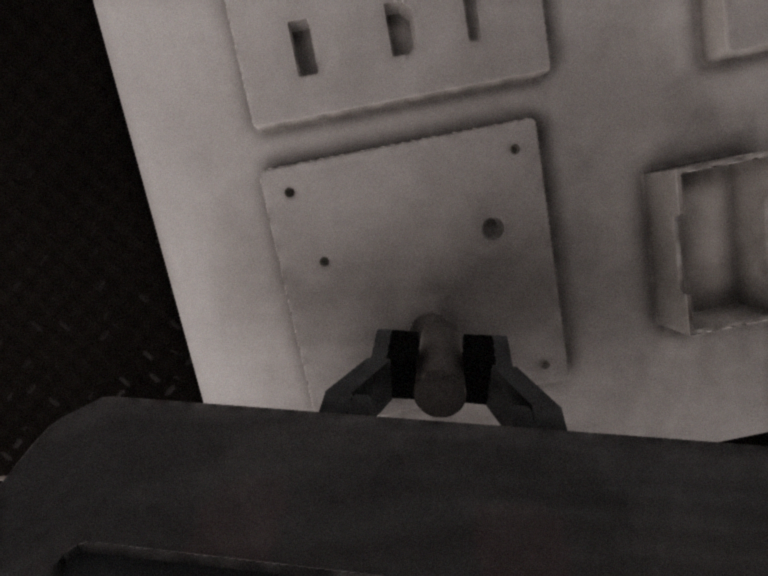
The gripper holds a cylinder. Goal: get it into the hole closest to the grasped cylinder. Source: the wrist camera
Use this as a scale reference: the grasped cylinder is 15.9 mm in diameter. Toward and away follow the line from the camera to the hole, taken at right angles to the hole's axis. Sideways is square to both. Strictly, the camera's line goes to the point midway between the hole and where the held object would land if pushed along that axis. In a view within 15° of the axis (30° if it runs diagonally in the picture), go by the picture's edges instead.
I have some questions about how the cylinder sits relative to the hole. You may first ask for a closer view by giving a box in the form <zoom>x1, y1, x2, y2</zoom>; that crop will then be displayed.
<zoom>390, 310, 510, 430</zoom>
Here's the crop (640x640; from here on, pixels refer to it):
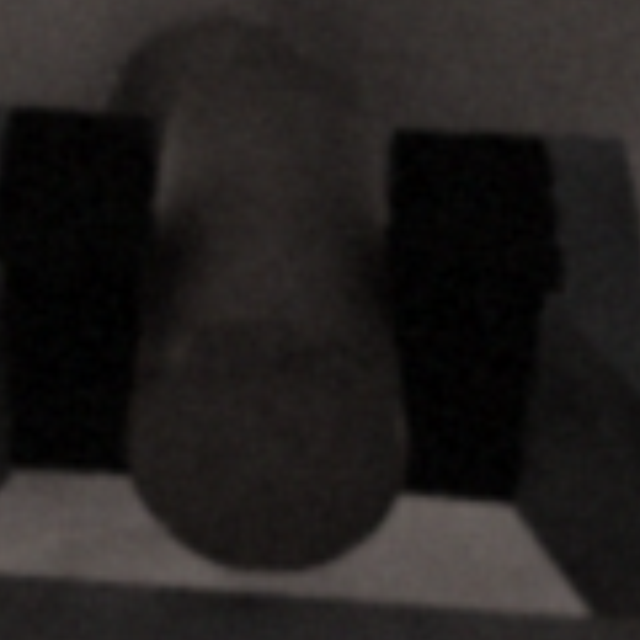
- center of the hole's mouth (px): (217, 120)
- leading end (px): (269, 145)
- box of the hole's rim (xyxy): [108, 12, 327, 226]
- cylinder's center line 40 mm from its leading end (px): (266, 378)
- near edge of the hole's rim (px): (164, 26)
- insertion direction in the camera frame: [-0.04, -0.16, 0.99]
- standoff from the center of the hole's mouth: 5.5 mm
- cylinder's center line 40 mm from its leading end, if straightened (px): (376, 323)
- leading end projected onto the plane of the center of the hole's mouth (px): (258, 126)

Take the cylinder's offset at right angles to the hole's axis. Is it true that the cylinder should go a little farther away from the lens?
No
